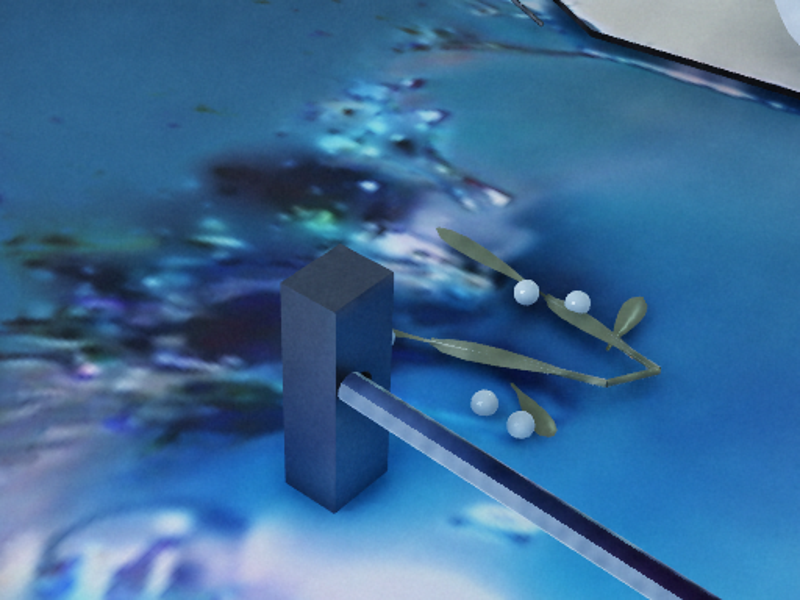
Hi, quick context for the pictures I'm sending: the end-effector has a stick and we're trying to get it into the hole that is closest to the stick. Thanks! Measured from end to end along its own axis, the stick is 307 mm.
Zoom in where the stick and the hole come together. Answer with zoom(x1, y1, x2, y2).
zoom(290, 300, 450, 460)
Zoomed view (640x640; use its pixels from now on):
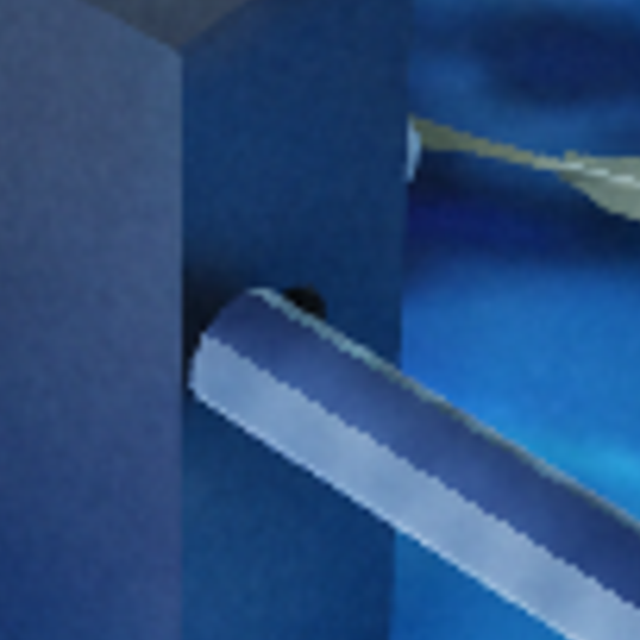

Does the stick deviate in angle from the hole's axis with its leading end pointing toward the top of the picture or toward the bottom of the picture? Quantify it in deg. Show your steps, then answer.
Leading end at [233, 344]
30 mm back along its center line: [521, 526]
If it were straight, that would be at [524, 513]
The difference has a component of 12.3 px toward the bottom of the picture
At about 12.92 px/mm, that's 12.3 / 12.92 = 1.0 mm
Its rear end leans asin(1.0 / 30) = 2° that way, so its leading end points toward the top of the picture
Answer: up, 2°

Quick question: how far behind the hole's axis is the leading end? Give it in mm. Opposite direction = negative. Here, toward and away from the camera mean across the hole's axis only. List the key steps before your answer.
Leading end at [233, 344], hole at [275, 354]
Gap along the axis ≈ 0.5 mm
Pushed straight in, it lands at [228, 341]
Its miss has a component of 46.7 px toward the viewer
Scale that way ≈ 6.1 px/mm
Offset = 46.7 / 6.1 = 7.7 mm
Answer: -7.7
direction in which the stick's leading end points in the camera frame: [-0.76, -0.44, 0.47]
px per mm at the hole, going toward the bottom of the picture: 12.3
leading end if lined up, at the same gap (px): [280, 357]
